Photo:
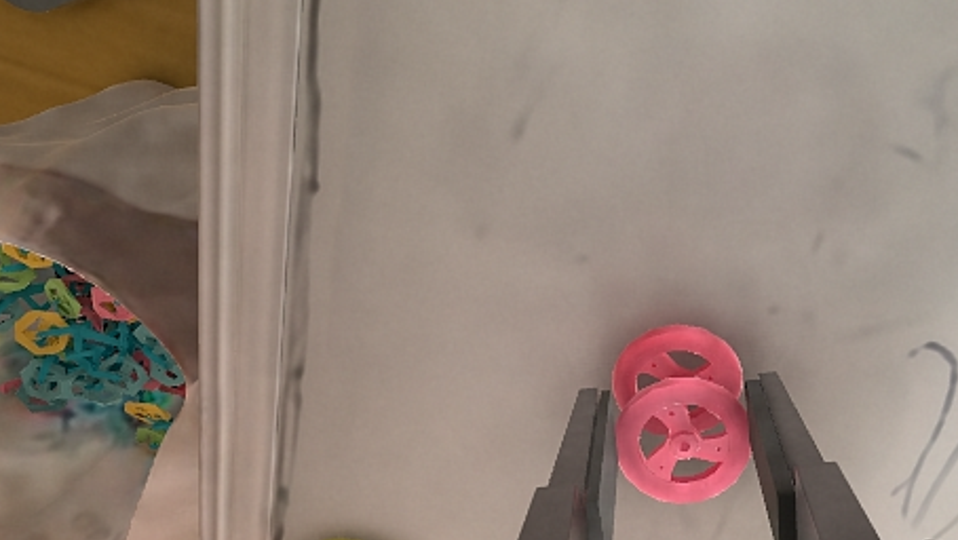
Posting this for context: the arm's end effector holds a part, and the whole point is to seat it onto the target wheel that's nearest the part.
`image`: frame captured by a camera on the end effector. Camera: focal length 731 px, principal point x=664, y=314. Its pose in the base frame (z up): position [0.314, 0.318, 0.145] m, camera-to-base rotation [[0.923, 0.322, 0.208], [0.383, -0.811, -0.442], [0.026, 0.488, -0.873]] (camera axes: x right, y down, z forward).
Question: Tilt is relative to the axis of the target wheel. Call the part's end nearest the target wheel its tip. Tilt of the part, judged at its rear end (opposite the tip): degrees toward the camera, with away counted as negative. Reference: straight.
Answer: 9.4°
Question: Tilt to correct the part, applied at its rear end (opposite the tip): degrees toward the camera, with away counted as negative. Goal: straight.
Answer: -9.4°
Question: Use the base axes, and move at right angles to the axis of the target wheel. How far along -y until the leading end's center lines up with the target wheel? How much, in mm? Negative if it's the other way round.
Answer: -4.4
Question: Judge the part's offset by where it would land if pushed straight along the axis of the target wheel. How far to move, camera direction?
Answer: 5.1 mm toward the camera.
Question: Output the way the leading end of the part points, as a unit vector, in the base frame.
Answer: [0.07, -0.15, -0.99]
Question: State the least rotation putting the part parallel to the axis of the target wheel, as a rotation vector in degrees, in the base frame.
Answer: [9, 4, 0]
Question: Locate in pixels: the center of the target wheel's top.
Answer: x=677, y=389
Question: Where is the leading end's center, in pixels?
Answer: x=682, y=435
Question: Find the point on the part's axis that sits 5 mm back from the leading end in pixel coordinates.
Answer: x=683, y=447
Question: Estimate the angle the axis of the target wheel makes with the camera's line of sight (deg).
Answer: 35.1
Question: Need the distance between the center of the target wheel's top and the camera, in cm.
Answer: 17.0 cm
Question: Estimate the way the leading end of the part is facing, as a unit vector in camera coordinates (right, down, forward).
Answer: [-0.02, -0.34, 0.94]
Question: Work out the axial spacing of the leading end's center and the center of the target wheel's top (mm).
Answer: 10.7
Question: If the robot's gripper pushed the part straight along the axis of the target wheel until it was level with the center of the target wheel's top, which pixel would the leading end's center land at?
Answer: x=680, y=406
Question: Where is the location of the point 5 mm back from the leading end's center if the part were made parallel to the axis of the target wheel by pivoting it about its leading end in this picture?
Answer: x=684, y=450
